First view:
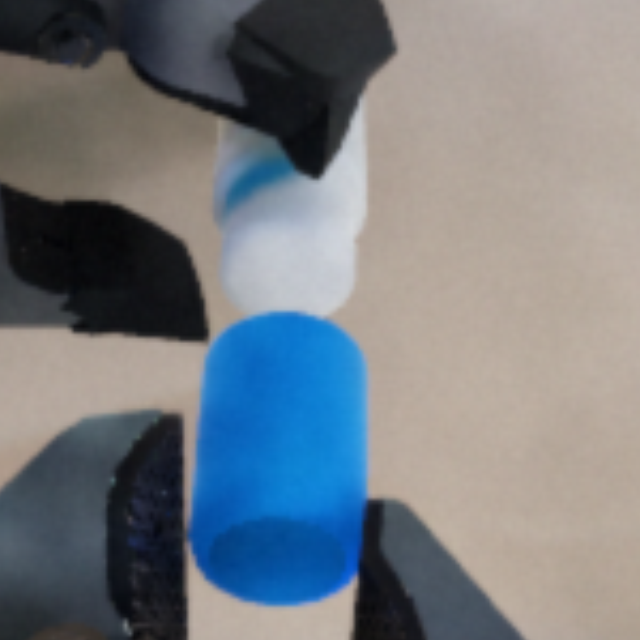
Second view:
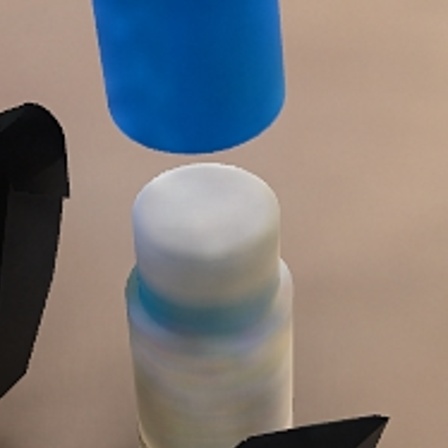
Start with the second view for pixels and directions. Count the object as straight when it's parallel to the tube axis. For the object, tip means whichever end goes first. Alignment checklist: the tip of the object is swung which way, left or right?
right
